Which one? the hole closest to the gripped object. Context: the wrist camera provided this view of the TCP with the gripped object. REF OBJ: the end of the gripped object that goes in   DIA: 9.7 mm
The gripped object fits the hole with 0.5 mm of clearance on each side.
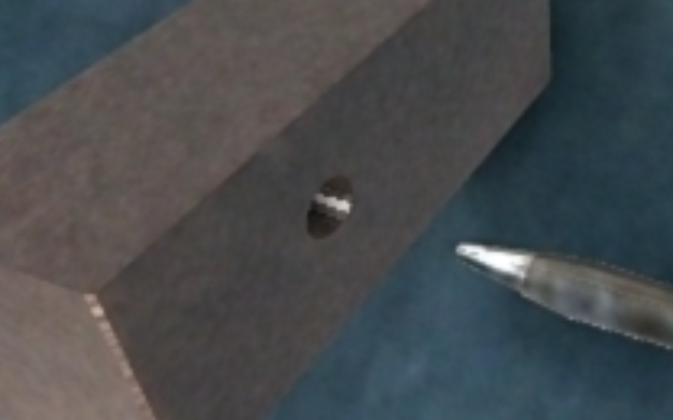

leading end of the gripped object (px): x=459, y=250
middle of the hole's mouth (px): x=330, y=207
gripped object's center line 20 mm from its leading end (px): x=574, y=286
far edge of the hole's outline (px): x=347, y=212
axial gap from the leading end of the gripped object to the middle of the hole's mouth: 18.8 mm
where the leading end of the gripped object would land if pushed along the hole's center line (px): x=357, y=217
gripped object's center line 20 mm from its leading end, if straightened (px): x=571, y=286
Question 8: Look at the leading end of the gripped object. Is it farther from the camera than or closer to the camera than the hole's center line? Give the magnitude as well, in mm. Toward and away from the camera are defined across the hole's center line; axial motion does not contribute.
8.9 mm farther
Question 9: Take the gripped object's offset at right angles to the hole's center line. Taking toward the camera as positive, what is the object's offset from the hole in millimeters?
-8.9 mm
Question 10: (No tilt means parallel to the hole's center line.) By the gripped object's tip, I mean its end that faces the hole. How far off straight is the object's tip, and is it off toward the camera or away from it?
6.4°, toward the camera
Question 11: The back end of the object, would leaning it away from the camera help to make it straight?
No
